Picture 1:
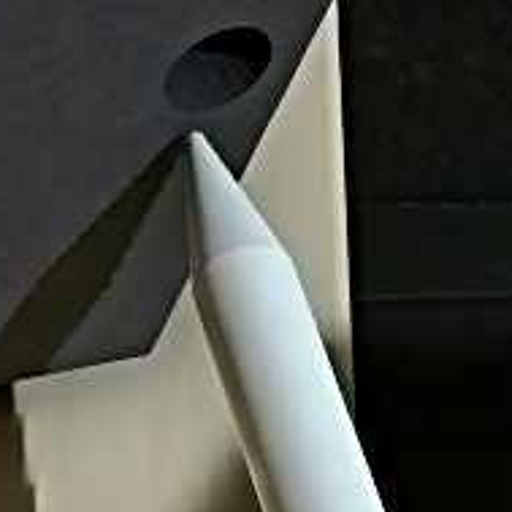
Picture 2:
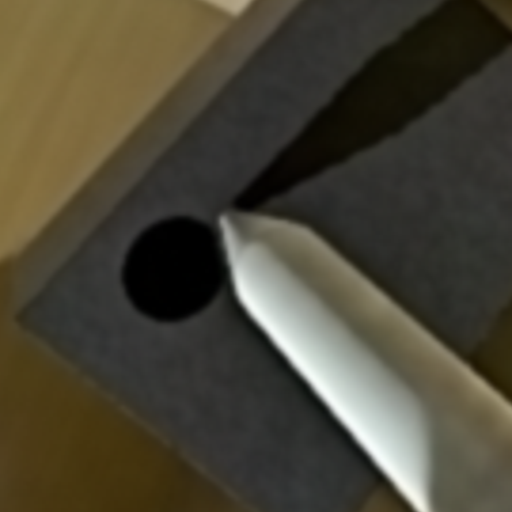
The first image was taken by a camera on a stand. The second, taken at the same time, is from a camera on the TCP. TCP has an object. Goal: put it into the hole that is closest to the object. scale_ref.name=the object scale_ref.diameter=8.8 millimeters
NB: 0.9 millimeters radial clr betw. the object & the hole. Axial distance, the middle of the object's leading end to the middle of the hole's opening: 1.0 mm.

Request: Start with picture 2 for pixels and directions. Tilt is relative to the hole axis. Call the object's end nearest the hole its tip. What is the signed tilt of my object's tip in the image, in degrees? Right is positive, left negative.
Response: -8.3°

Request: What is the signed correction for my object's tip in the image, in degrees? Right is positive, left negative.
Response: 8.3°

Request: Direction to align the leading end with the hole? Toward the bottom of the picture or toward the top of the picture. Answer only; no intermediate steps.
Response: down

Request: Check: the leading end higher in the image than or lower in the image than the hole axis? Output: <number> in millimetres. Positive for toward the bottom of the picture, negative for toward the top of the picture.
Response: -5.2

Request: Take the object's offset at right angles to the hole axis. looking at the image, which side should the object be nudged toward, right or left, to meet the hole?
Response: left

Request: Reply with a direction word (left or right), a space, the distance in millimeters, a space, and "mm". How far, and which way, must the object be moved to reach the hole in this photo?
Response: left 5.0 mm

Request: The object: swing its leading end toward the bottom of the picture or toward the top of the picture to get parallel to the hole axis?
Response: down
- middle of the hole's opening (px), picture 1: [218, 70]
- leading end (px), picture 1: [192, 135]
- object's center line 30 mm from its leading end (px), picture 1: [285, 403]
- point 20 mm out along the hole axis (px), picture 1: [323, 243]
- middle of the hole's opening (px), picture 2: [175, 268]
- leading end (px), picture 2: [227, 216]
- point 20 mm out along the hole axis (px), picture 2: [201, 310]
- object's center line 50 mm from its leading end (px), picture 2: [433, 425]
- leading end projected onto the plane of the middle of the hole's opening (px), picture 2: [226, 215]
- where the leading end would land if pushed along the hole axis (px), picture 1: [187, 127]

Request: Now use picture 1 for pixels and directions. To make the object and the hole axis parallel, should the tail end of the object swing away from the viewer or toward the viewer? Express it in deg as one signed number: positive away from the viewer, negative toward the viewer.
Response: 8.9

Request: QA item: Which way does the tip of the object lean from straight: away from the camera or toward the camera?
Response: The tip leans 8.9° away from the camera.

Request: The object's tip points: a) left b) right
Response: b

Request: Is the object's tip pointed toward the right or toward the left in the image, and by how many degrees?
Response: Toward the right, 8.5°
